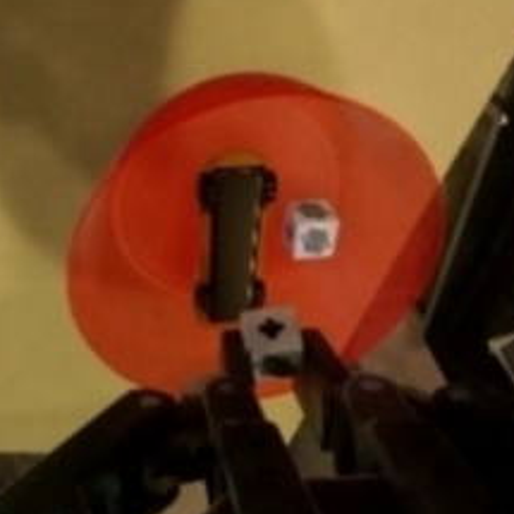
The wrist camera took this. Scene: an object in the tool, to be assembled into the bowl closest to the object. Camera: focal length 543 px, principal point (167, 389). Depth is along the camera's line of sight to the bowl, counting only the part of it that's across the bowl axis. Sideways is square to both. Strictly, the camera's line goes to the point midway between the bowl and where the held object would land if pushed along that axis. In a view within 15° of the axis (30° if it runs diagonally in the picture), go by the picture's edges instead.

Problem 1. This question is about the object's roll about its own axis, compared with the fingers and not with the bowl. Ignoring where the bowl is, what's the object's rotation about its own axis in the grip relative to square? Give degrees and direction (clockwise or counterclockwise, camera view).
9° counterclockwise

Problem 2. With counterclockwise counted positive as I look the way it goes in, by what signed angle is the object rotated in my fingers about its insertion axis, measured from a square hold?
9°
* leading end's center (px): (267, 322)
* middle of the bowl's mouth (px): (253, 286)
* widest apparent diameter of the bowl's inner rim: 380 px
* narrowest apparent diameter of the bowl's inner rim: 288 px
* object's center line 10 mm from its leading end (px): (271, 350)
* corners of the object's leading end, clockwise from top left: (238, 310), (295, 302), (293, 334), (242, 341)
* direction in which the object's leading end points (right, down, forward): [-0.03, -0.87, 0.50]
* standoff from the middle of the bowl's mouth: 17.3 mm
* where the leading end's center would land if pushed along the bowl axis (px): (255, 286)
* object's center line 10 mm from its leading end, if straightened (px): (274, 346)
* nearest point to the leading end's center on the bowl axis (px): (264, 322)
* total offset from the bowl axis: 0.7 mm
